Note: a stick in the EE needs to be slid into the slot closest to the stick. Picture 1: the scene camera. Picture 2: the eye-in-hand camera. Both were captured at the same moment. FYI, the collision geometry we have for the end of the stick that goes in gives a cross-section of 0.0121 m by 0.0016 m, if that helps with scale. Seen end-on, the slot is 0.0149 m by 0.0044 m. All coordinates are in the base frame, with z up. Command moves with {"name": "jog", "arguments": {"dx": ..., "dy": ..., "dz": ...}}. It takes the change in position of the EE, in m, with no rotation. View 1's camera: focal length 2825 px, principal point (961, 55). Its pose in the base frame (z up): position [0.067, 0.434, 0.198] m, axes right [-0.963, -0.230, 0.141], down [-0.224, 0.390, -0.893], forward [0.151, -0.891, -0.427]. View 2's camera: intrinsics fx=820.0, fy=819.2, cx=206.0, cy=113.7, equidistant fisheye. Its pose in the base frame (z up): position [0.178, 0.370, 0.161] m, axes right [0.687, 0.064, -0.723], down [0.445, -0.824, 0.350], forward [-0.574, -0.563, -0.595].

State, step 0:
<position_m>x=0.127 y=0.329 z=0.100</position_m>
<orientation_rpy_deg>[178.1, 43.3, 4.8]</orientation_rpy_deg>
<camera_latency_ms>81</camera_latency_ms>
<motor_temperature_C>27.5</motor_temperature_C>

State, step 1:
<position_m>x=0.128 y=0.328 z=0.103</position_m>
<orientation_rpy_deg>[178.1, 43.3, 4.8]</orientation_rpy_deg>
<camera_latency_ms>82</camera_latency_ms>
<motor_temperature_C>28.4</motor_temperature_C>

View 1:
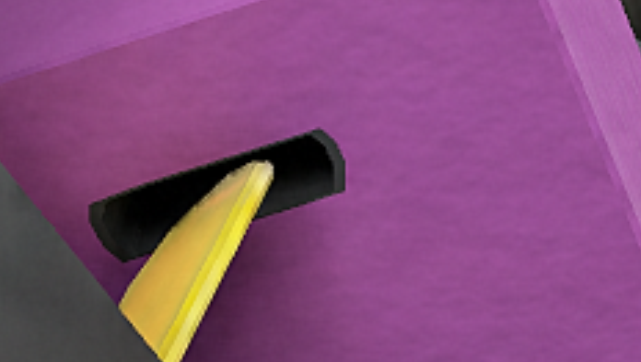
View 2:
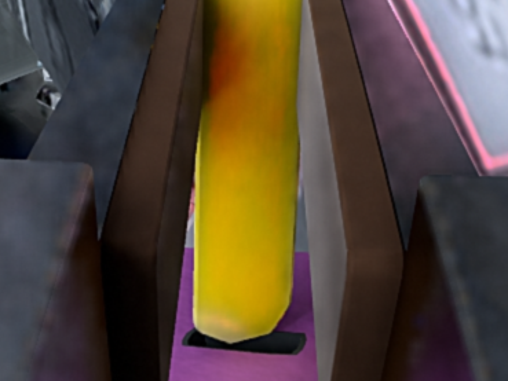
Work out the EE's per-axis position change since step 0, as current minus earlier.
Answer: x=0.001 y=-0.001 z=0.003
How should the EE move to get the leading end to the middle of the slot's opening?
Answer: {"name": "jog", "arguments": {"dx": 0.000, "dy": 0.000, "dz": 0.000}}
